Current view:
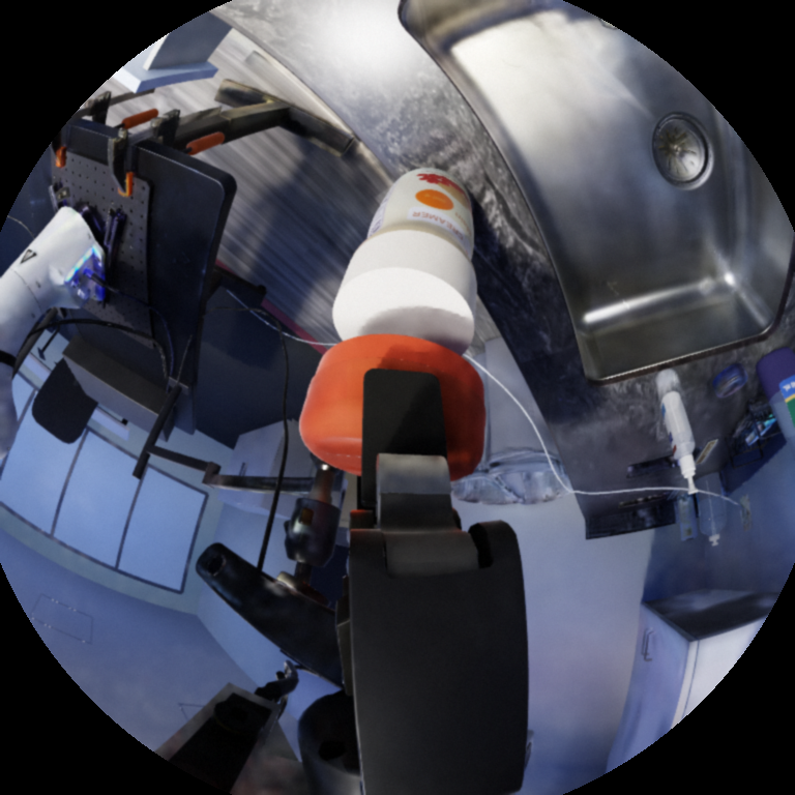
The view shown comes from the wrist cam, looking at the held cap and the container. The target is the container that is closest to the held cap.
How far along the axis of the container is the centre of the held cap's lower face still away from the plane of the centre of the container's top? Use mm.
25 mm
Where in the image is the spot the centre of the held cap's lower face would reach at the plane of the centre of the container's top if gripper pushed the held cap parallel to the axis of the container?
(407, 346)
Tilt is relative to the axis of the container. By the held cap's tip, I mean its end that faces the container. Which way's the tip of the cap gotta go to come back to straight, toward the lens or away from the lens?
Away
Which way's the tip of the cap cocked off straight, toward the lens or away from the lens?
Toward
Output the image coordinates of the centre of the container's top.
(401, 328)
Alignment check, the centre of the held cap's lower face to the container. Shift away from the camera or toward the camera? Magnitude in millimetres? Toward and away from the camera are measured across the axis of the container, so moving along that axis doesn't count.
Toward, 11 mm
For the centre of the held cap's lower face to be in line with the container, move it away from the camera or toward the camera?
Toward
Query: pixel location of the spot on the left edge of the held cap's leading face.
(319, 374)
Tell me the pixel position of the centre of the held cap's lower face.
(399, 389)
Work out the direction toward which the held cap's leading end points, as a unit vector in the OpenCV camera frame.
[0.15, -0.86, 0.48]
